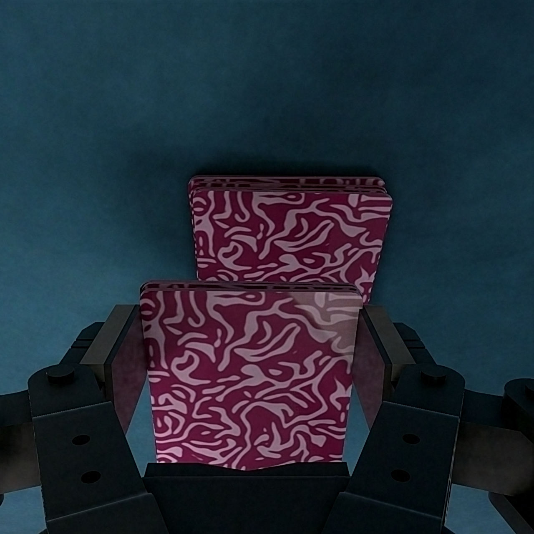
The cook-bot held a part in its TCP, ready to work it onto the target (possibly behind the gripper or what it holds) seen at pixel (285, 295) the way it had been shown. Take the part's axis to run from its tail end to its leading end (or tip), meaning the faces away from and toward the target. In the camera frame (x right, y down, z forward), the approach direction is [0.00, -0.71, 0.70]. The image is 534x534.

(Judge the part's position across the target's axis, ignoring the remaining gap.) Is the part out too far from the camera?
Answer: Yes

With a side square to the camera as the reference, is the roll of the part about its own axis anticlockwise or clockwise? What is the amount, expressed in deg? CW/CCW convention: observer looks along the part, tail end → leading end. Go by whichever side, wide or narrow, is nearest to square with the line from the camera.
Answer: 0 degrees

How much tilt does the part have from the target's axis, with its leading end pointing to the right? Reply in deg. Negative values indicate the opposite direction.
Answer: -1

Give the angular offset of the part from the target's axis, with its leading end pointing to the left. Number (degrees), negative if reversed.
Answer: 1

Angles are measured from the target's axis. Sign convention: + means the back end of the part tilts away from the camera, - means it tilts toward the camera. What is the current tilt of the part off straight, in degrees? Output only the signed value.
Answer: -13

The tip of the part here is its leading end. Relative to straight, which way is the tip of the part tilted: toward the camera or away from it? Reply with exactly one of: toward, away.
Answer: away

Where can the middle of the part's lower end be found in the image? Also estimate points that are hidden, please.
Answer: (248, 401)

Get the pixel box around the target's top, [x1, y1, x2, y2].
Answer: [191, 189, 397, 371]

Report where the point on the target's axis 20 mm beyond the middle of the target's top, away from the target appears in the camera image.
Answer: (287, 343)

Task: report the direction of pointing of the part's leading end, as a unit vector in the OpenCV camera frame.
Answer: [-0.02, -0.53, 0.85]

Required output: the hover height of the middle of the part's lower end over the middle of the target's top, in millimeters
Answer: 36.8

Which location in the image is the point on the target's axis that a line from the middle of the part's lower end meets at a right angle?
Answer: (289, 390)
